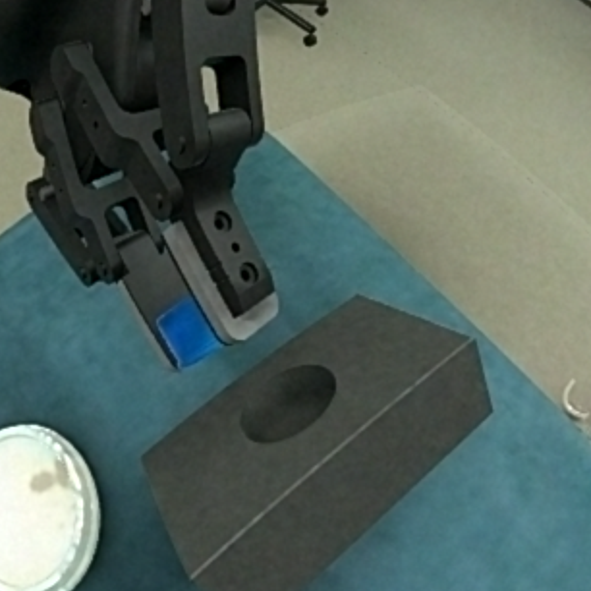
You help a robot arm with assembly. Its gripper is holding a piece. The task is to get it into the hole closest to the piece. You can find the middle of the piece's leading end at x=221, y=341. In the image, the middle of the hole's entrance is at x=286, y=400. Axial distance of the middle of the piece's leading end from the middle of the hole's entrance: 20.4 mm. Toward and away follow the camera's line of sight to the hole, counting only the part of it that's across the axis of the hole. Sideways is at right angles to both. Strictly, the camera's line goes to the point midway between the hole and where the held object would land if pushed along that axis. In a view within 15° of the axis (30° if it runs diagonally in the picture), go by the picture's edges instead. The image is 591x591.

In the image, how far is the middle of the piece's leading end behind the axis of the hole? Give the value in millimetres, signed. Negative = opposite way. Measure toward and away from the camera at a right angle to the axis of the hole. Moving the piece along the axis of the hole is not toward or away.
19
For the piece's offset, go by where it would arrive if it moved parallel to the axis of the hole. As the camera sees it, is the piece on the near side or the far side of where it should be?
the far side
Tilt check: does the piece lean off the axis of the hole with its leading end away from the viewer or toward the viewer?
Toward
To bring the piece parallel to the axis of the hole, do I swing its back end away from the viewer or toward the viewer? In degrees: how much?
Toward, 18°
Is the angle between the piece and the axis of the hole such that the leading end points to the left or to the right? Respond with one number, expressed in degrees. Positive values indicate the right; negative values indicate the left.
2
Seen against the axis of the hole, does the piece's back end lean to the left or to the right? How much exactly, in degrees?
Left, 2°
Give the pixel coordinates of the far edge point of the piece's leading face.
x=220, y=337
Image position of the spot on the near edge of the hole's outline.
x=306, y=428
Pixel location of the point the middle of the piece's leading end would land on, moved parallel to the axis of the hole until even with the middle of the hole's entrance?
x=249, y=389
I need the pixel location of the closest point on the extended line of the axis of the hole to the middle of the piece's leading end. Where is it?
x=256, y=349
